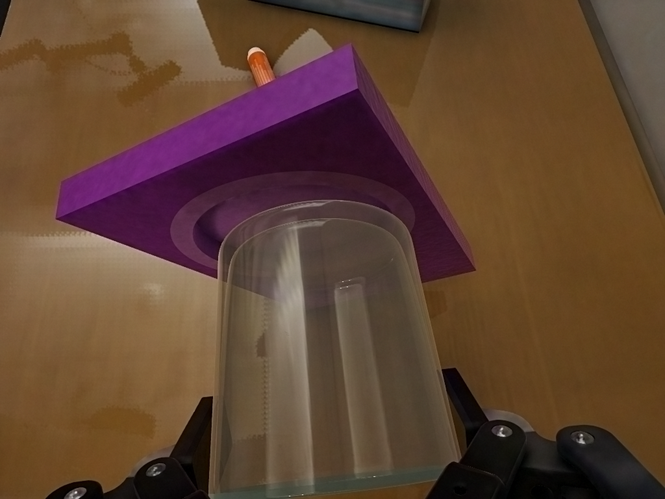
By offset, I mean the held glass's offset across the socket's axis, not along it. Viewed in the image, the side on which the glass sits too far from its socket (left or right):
Right
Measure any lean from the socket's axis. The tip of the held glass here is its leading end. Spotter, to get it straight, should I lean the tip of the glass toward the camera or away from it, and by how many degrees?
Toward the camera, 4°
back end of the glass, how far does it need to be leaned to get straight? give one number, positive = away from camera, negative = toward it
+4°
